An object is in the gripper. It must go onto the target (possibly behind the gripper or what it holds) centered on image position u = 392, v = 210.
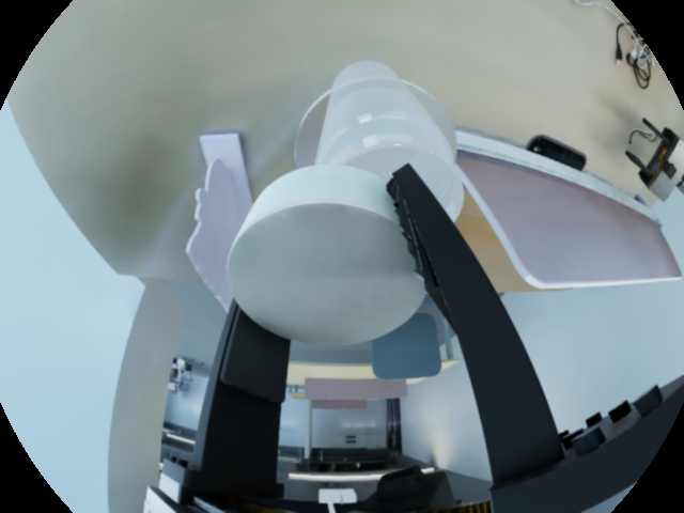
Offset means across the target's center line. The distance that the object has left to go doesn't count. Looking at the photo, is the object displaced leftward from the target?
Yes

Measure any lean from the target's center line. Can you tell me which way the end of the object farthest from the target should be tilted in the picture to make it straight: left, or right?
Left

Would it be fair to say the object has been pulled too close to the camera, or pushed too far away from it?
pushed

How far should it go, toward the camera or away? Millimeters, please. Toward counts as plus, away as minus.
+3.5 mm

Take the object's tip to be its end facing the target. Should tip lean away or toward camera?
toward

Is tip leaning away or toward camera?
away

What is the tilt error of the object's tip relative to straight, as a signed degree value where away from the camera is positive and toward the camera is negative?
+13.2°
